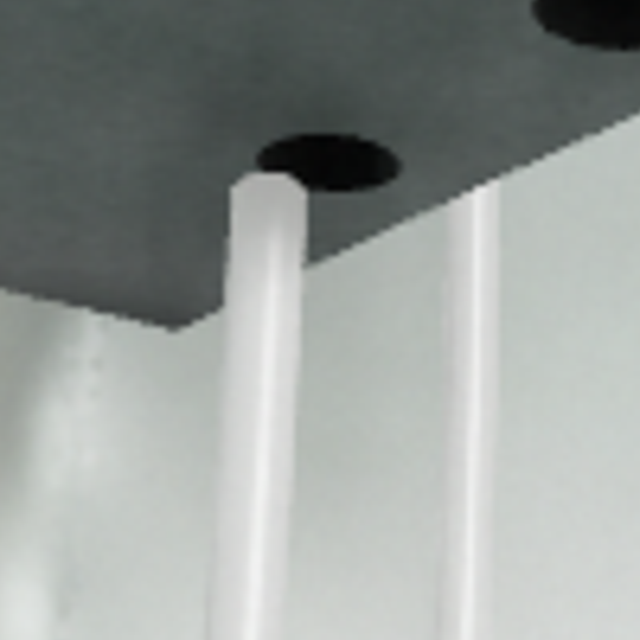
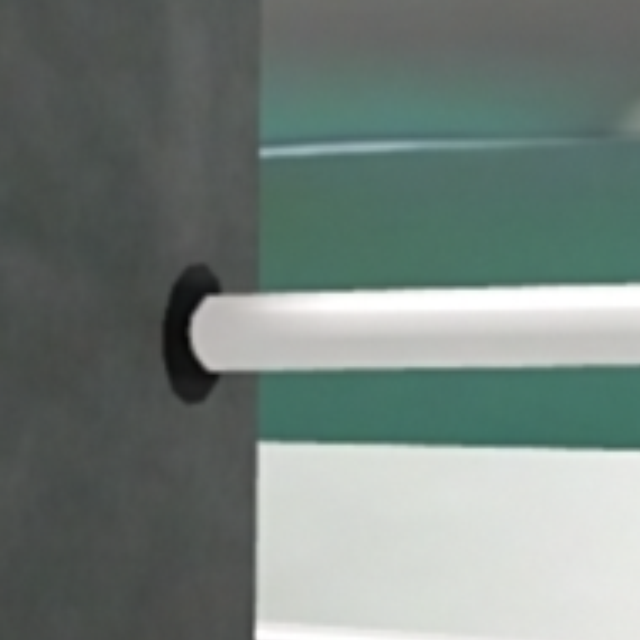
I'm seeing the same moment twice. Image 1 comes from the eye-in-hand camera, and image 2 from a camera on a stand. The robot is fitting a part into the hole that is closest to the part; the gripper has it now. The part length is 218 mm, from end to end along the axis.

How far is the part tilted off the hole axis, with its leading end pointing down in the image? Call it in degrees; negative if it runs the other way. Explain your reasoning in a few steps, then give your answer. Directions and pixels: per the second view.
Leading end at (203, 333)
20 mm back along its center line: (504, 327)
If it were straight, that would be at (508, 345)
The difference has a component of 17.8 px up in the image
At about 16.71 px/mm, that's 17.8 / 16.71 = 1.1 mm
Its tail end leans asin(1.1 / 20) = 3° that way, so its leading end points down in the image
So: 3
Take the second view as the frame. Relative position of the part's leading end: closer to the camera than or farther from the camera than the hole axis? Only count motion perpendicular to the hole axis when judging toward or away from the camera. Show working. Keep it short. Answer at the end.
The second view: leading end at (203, 333), hole at (195, 334)
The first view: leading end at (269, 183), hole at (329, 164)
Let g be the gap along the axis, d the offset away from the second view's camera, and s the offset downward in the second view
s ≈ -0.1 mm
In the second view it looks 0.5 mm out along the axis: 0.9 g + 0.45 d = 0.5
In the first view it looks -3.6 mm across the axis (right is positive): 0.78 d - 0.62 s = -3.6
Solving: g = 2.9 mm, d = -4.7 mm
So: Closer
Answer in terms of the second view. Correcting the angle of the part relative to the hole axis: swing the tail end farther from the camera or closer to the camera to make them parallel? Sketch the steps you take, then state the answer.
If it were straight, the part would be seen about 64° from end-on
It's seen about 62° from end-on
Its tail end leans 64 - 62 = 2° closer to the camera, so its leading end points farther from the camera
So: Farther
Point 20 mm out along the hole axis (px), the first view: (313, 466)
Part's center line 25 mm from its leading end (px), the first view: (246, 574)
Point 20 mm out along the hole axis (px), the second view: (488, 345)
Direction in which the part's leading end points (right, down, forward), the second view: [-0.96, 0.03, 0.29]
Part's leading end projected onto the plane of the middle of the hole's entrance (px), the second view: (162, 331)
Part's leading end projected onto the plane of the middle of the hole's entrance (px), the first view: (272, 142)
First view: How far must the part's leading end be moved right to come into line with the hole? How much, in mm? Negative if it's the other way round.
3.7
